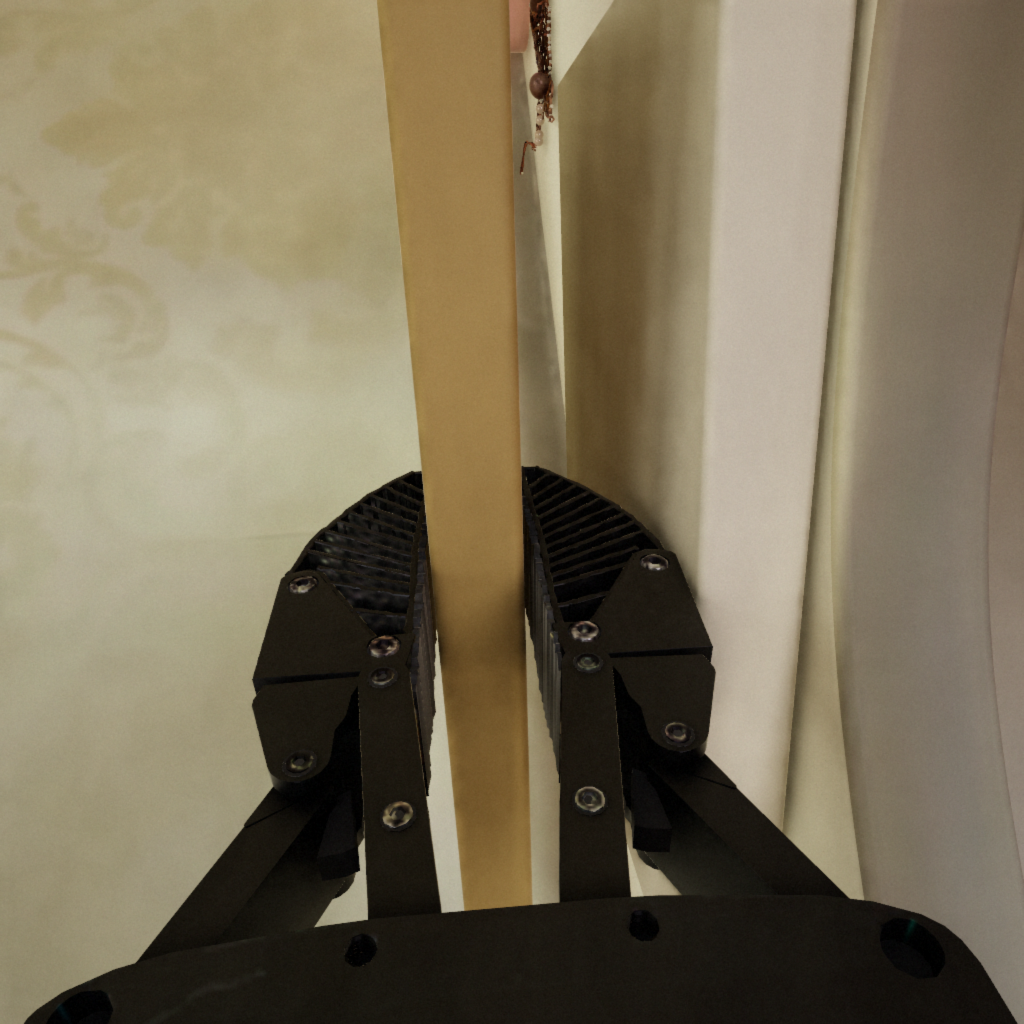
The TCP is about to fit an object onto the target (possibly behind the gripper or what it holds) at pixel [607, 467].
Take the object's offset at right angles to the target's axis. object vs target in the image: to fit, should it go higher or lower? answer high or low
low
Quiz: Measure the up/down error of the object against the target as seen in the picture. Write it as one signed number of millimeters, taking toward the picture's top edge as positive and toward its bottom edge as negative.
+10 mm
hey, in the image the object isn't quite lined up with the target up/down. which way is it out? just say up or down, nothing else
up
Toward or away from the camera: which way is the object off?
Away from the camera
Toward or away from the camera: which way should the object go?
Toward the camera
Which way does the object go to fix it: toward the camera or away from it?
Toward the camera, 13 mm.
